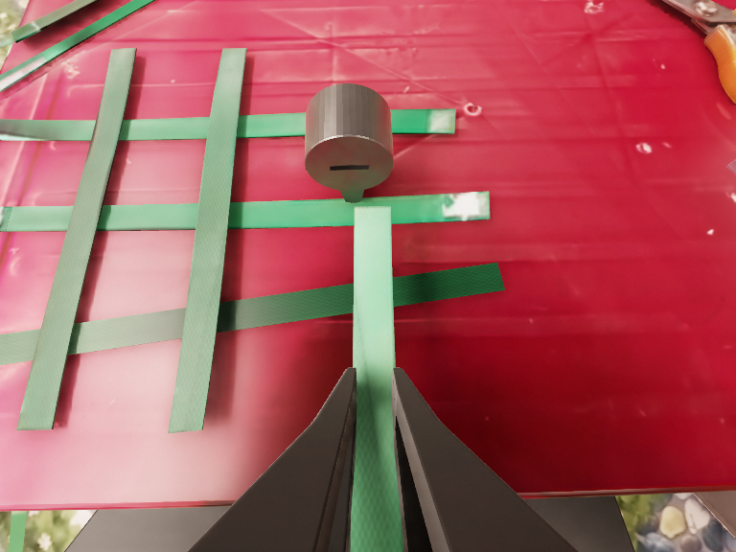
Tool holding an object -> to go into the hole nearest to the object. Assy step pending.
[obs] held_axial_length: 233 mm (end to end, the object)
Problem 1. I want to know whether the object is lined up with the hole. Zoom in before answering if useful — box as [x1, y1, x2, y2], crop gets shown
[280, 120, 480, 320]
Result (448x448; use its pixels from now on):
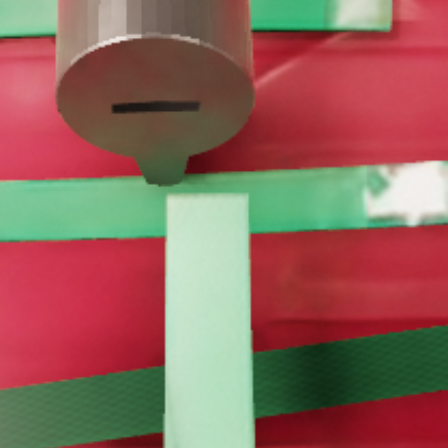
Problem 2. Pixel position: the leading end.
(207, 194)
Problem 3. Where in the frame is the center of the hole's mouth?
(156, 106)
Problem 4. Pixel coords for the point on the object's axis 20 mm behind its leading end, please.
(208, 286)
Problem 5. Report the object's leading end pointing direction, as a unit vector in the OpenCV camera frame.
[0.00, -0.93, 0.36]
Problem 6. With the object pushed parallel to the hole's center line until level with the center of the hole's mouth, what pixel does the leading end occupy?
(204, 99)
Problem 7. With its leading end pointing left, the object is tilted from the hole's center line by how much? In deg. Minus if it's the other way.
-1
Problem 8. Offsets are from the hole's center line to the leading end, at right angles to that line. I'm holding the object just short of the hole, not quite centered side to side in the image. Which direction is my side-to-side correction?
Leftward.
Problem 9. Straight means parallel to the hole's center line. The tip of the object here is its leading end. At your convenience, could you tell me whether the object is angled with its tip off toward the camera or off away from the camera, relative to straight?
Away
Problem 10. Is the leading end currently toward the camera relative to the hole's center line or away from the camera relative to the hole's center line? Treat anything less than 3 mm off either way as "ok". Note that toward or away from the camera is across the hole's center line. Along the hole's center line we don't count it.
ok
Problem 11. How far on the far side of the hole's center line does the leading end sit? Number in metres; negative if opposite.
-0.0022
